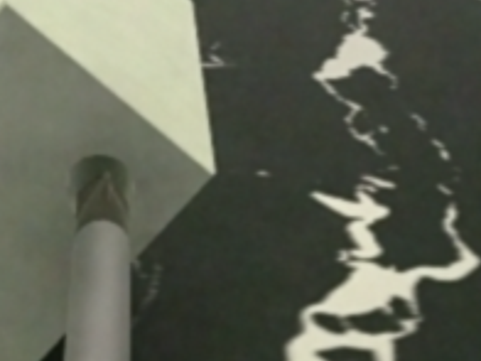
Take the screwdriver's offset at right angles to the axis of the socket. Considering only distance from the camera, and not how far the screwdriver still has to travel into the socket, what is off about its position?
It is too close to the camera
